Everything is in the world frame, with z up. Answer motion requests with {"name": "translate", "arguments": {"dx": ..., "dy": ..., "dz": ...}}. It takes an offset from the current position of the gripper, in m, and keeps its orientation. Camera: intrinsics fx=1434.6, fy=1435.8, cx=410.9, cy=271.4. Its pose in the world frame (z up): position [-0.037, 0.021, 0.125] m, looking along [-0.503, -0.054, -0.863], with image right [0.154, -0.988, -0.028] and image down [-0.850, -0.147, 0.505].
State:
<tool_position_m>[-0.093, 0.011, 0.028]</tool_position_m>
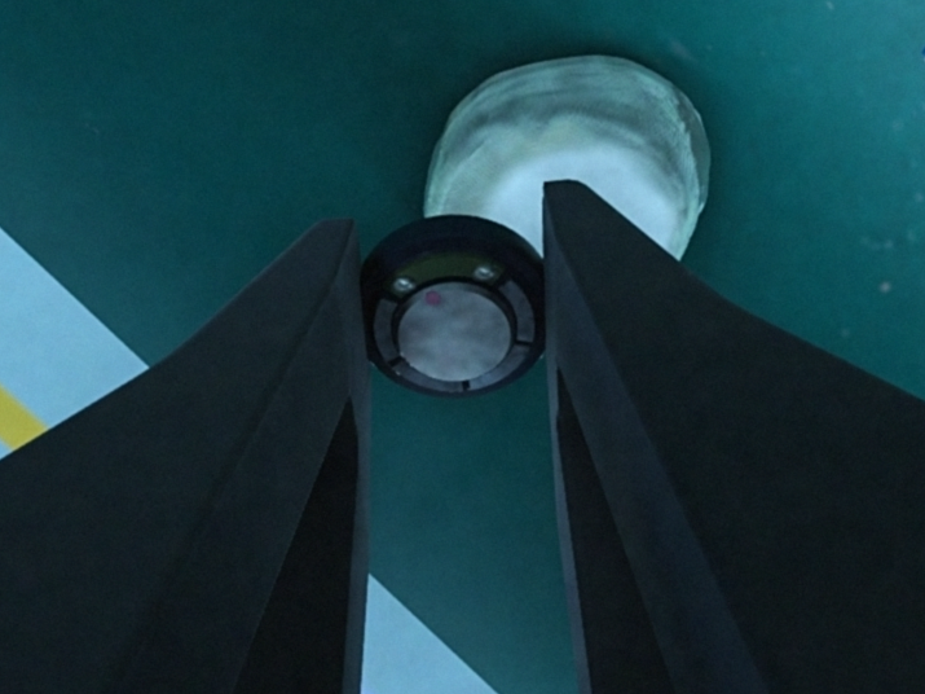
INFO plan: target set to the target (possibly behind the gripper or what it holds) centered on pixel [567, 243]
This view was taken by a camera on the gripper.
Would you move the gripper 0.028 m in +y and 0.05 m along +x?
{"name": "translate", "arguments": {"dx": 0.050, "dy": 0.028, "dz": 0.000}}

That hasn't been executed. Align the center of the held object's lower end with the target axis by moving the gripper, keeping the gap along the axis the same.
{"name": "translate", "arguments": {"dx": -0.001, "dy": -0.010, "dz": 0.000}}
